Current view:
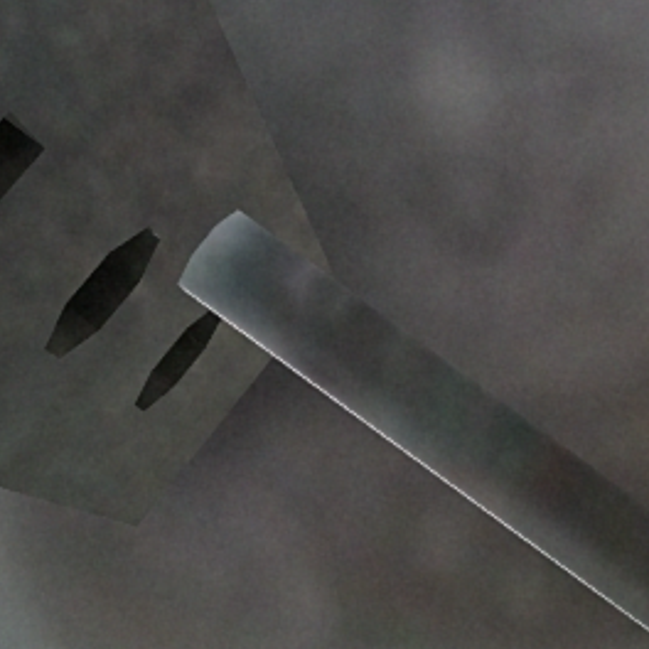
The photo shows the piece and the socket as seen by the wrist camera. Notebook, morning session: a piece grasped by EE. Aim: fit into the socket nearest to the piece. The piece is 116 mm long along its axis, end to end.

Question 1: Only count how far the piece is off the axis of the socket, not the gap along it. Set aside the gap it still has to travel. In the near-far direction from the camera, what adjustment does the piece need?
Move it farther from the camera.

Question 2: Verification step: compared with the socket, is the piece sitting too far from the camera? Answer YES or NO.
NO

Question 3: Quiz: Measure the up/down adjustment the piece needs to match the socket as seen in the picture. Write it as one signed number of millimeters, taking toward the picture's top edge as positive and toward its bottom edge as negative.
-4.7 mm
